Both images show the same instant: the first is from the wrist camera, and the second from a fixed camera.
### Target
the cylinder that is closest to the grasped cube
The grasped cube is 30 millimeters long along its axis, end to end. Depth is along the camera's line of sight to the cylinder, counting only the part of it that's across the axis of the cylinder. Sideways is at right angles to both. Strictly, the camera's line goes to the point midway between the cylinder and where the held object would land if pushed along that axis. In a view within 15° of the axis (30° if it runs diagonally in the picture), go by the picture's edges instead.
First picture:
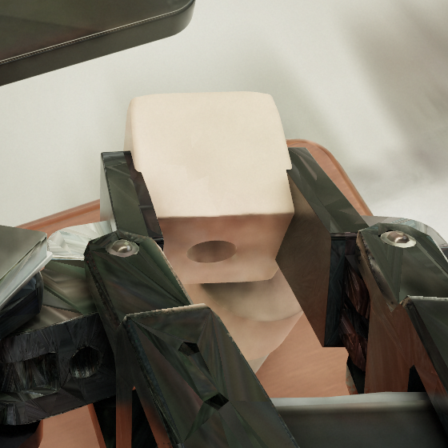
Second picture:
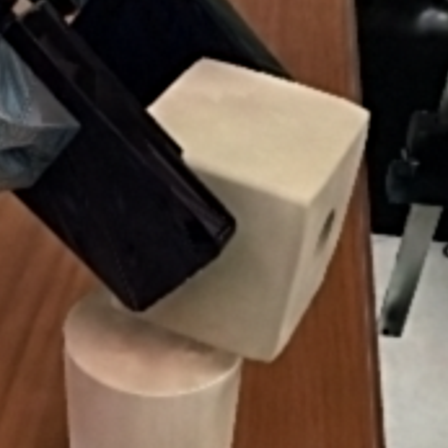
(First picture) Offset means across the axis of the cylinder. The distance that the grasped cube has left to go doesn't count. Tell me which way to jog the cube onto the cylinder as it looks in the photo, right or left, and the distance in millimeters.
Right, 14.4 millimeters
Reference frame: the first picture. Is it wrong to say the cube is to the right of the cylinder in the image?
Yes
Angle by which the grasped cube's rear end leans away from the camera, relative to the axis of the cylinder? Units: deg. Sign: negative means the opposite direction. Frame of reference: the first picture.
+2
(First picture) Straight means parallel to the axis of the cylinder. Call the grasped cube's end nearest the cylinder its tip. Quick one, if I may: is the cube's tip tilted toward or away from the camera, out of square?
Toward
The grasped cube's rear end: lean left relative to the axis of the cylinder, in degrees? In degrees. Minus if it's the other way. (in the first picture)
+1
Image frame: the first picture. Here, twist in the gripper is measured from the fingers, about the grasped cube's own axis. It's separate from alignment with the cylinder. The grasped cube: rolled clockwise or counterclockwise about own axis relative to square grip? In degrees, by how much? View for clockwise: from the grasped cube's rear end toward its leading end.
0°
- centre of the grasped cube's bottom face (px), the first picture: (193, 223)
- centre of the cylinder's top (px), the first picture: (255, 253)
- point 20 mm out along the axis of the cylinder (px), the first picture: (274, 212)
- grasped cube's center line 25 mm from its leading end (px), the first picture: (208, 163)
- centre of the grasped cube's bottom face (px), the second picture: (223, 289)
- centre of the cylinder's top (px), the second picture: (154, 331)
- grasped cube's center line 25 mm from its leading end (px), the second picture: (247, 151)
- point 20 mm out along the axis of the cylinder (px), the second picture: (160, 223)
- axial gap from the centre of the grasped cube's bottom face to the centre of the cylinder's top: 2.1 mm
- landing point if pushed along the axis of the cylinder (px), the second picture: (222, 299)
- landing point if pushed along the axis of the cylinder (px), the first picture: (192, 227)
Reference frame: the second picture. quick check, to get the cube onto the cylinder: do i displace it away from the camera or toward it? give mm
toward the camera, 9.9 mm
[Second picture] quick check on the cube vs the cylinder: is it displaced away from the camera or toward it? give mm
away from the camera, 9.9 mm
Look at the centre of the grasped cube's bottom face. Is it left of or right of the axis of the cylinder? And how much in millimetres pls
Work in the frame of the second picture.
right, 10.5 mm
